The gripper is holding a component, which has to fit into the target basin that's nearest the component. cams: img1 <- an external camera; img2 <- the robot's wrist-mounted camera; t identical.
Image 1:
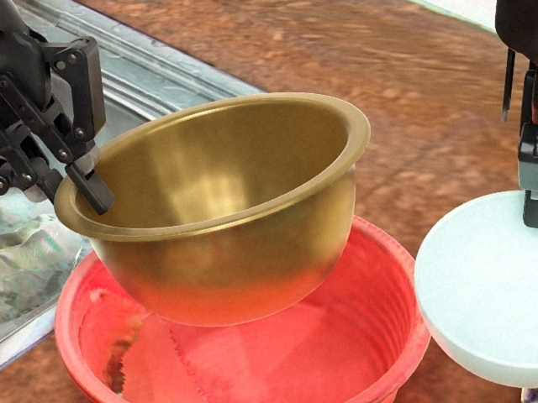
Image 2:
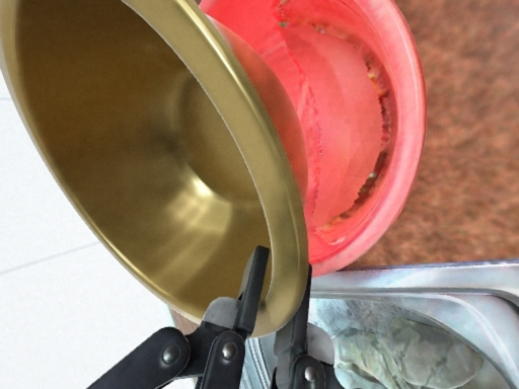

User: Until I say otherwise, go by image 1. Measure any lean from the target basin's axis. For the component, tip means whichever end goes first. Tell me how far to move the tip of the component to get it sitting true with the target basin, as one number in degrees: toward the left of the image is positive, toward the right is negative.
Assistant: 11°
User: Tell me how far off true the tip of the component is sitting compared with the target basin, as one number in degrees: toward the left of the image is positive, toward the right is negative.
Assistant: -11°
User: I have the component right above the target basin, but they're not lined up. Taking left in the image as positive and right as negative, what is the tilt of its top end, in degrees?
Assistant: 11°
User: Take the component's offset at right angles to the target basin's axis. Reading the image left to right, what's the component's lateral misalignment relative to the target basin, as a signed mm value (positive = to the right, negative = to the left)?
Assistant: +1.5 mm
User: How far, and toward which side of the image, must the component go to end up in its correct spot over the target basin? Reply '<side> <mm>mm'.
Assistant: left 1.5mm
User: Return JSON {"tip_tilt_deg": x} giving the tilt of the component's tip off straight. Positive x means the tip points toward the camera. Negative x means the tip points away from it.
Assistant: {"tip_tilt_deg": 13}
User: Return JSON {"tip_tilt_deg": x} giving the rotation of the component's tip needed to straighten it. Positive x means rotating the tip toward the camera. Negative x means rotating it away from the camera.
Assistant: {"tip_tilt_deg": -13}
